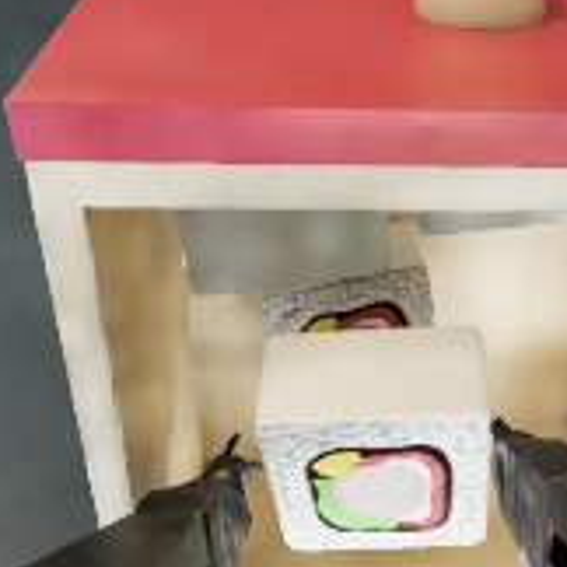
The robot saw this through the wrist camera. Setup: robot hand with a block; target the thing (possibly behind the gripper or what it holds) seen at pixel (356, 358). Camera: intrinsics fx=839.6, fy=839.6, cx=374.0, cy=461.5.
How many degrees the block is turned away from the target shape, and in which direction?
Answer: 6° clockwise

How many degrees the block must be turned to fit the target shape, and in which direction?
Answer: 6° counterclockwise

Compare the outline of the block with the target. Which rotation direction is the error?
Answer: Clockwise

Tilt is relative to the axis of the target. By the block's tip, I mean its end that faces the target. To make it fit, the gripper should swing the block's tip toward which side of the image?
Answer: Left

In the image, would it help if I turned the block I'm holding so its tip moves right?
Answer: No

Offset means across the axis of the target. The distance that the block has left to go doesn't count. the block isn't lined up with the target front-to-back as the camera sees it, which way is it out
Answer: forward, toward the camera

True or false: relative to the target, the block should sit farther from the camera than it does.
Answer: True

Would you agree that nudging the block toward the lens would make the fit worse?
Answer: Yes

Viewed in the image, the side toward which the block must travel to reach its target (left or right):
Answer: Left

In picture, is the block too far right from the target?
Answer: Yes

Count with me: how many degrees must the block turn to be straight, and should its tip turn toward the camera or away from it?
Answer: 12 degrees, away from the camera.
